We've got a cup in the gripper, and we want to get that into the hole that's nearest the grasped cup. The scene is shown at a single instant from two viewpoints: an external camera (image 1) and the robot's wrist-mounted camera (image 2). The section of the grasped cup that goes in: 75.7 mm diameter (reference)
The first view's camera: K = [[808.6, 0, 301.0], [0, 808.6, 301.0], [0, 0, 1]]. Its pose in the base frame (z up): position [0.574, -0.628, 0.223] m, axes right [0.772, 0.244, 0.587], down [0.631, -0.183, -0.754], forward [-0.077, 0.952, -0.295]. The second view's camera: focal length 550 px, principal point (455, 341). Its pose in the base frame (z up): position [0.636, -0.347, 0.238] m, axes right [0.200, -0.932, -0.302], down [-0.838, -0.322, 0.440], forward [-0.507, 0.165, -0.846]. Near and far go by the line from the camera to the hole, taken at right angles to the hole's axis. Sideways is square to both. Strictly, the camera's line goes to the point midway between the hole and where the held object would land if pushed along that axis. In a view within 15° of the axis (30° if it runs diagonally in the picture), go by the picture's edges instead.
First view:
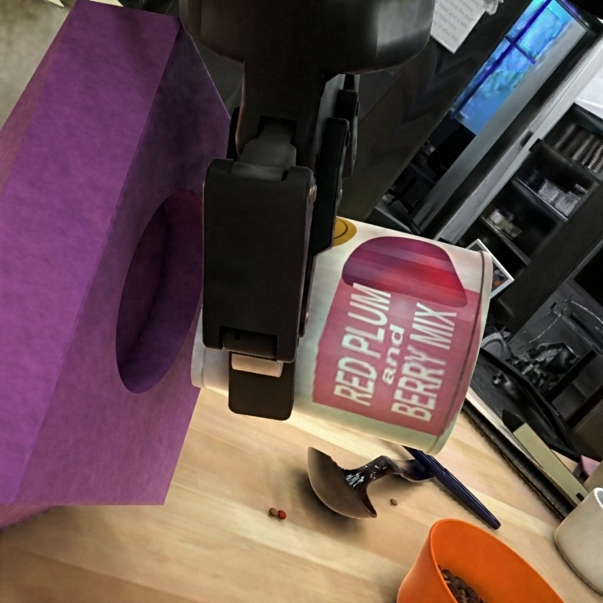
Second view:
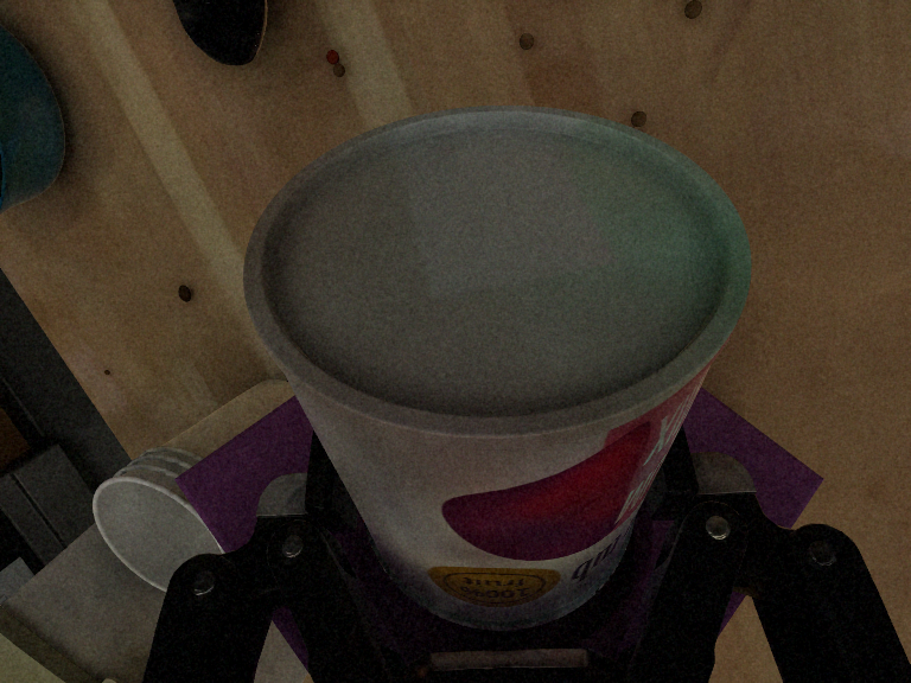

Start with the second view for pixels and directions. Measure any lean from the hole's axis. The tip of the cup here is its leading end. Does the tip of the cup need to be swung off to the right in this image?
No.
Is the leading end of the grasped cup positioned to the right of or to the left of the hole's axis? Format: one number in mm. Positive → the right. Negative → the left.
-11
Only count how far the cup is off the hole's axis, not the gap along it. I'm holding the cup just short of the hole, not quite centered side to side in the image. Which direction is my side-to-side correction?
Rightward.
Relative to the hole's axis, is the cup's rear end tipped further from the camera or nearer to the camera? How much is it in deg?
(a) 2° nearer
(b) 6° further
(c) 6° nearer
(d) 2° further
d
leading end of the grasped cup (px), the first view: (221, 287)
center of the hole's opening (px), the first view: (166, 291)
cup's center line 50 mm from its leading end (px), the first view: (350, 323)
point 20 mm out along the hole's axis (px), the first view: (217, 305)
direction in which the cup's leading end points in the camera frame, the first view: [-0.96, -0.26, 0.05]
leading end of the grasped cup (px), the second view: (495, 484)
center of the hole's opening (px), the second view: (528, 506)
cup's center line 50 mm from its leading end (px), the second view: (493, 381)
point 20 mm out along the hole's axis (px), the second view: (540, 483)
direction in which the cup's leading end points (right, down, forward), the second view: [0.07, 0.64, 0.76]
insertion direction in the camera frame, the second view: [-0.05, 0.57, 0.82]
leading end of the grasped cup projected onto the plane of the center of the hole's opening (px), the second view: (489, 503)
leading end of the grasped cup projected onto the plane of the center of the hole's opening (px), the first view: (180, 277)
